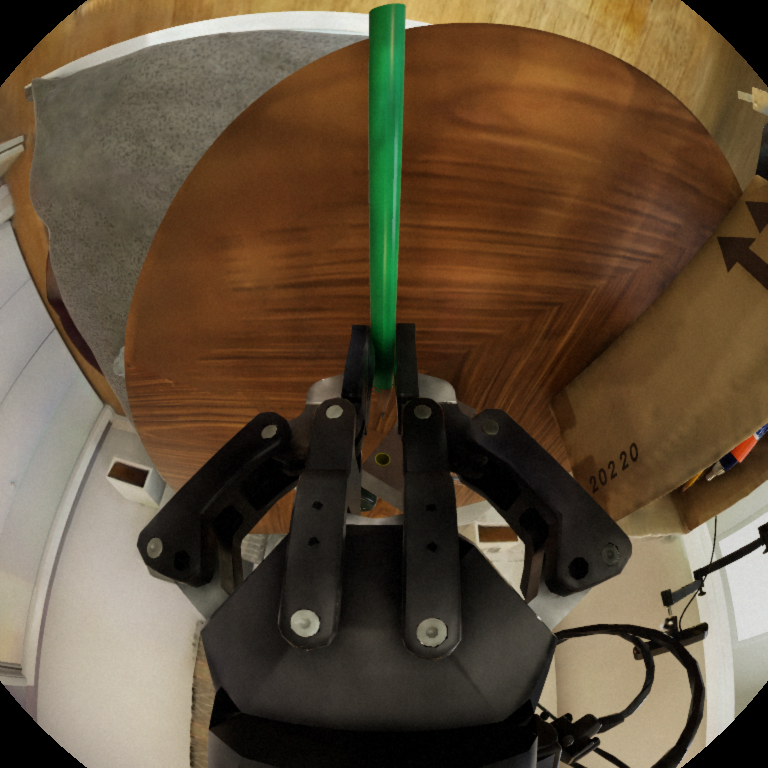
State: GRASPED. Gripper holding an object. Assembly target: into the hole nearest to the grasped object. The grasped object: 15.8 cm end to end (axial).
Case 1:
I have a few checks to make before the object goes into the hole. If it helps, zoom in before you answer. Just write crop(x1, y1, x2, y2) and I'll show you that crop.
crop(310, 380, 430, 500)
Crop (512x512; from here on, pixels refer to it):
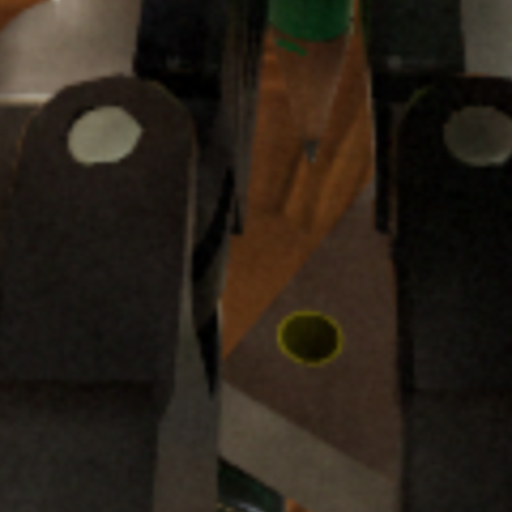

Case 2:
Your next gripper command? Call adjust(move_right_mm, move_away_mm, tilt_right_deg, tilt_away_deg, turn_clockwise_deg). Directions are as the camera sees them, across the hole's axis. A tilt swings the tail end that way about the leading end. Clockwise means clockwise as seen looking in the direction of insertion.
adjust(-0.1, -3.6, 0, 0, 0)

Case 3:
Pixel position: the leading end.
(310, 162)

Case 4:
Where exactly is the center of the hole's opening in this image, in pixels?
(310, 337)

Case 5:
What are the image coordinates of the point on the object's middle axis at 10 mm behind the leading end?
(310, 105)

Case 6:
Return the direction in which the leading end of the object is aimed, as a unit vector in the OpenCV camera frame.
[-0.01, 0.68, 0.73]

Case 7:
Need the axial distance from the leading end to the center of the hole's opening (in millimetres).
32.6

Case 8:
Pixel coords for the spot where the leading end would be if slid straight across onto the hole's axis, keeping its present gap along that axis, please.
(309, 188)

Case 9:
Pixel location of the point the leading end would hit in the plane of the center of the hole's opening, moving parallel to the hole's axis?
(310, 314)
